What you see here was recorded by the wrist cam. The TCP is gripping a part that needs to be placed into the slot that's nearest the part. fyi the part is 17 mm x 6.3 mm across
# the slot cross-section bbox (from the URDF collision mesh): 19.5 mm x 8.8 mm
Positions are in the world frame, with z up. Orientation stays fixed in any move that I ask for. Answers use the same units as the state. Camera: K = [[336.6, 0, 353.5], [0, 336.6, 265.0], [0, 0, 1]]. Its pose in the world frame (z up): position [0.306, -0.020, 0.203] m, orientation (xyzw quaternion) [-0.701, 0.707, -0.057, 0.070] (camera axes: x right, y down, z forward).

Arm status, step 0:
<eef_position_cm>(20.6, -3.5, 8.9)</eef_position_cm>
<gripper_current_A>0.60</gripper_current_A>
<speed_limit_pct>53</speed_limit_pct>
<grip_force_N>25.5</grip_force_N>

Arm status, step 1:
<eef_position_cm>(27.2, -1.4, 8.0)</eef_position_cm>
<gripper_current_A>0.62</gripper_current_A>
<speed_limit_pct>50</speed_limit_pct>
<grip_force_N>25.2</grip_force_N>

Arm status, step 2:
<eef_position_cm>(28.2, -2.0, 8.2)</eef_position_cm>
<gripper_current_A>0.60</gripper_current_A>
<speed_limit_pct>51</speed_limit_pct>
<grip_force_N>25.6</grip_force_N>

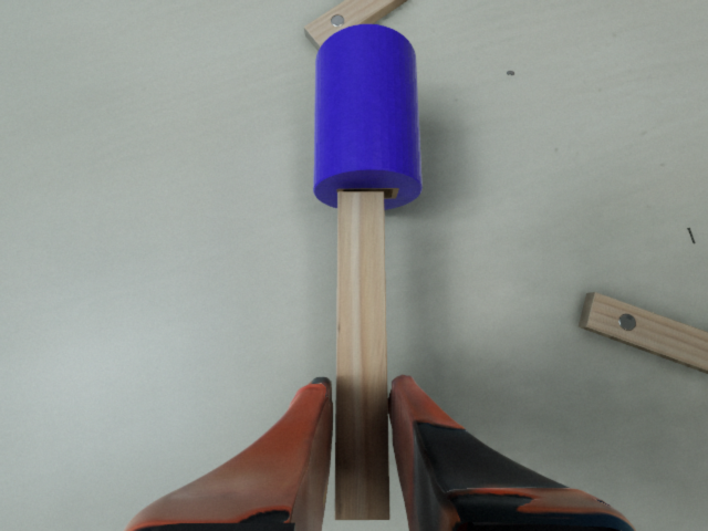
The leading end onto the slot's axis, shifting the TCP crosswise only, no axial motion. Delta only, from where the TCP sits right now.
(0.0, -0.3, -0.6)
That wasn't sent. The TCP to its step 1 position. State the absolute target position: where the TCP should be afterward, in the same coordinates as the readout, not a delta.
(27.2, -1.4, 8.0)
